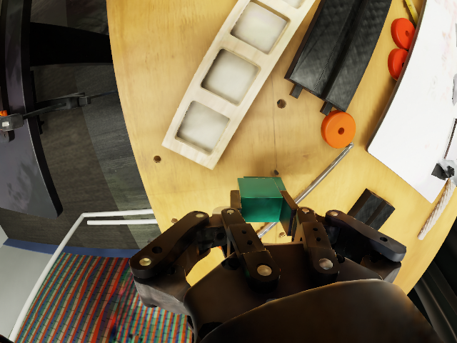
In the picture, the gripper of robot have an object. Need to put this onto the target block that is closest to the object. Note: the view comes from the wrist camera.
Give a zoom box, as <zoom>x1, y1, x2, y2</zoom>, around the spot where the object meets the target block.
<zoom>210, 110, 330, 230</zoom>
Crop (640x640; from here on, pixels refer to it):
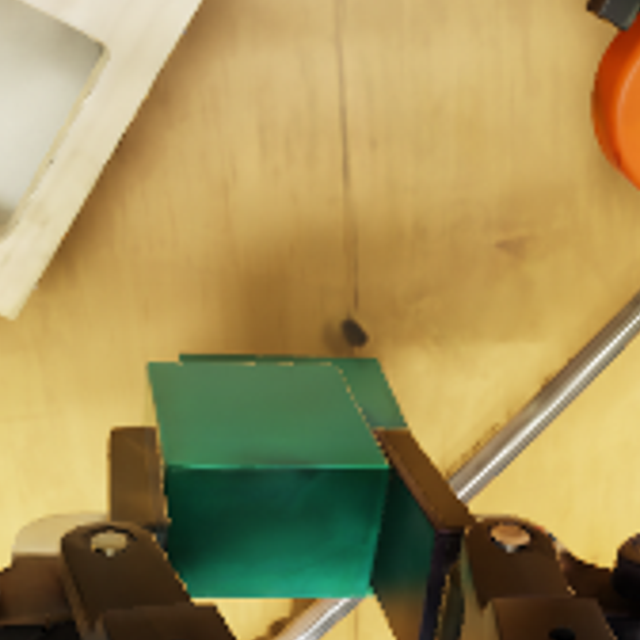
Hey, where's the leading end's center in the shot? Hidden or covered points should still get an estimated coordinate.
(236, 422)
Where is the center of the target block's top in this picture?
(292, 522)
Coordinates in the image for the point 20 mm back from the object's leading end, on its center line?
(251, 491)
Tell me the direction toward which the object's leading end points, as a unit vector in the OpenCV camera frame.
[0.00, -0.45, 0.89]
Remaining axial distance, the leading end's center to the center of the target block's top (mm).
0.4 mm
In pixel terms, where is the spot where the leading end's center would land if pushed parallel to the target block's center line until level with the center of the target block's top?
(236, 421)
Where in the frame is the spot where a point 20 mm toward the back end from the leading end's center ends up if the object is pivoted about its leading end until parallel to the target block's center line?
(251, 490)
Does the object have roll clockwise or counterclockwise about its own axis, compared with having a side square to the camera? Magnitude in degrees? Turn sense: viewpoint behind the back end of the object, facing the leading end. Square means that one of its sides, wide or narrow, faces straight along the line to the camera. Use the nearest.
Clockwise, 15°
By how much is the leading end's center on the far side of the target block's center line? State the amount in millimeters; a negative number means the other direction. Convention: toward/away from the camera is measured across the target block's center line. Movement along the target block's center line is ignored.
-23.4
